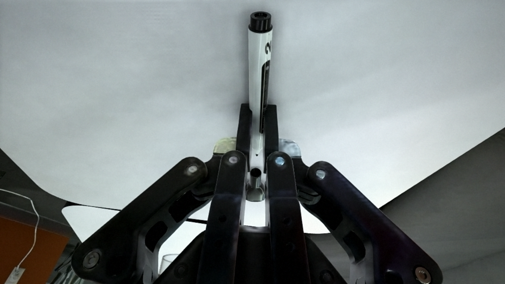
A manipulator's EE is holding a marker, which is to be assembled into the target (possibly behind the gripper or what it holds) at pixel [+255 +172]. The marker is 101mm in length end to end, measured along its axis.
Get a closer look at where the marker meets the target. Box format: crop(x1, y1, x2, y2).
crop(200, 90, 300, 190)
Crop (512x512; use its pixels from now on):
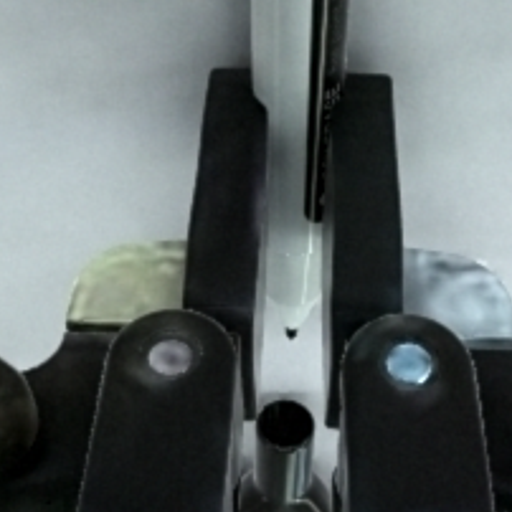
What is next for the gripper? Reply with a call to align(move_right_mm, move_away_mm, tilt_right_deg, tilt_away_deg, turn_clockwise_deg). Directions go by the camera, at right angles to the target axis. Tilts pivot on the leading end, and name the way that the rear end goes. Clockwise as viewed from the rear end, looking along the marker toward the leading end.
align(-0.3, 1.9, 1, 1, 0)
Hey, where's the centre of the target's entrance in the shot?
(285, 423)
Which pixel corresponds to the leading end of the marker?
(291, 341)
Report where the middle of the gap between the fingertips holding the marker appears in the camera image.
(297, 129)
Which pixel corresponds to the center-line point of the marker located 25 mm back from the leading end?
(294, 228)
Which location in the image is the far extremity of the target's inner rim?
(286, 401)
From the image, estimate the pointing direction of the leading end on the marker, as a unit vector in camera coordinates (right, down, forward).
[0.00, 0.64, 0.77]
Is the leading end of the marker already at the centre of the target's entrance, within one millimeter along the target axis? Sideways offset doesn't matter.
no
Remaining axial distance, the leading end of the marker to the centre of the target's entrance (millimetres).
25 mm
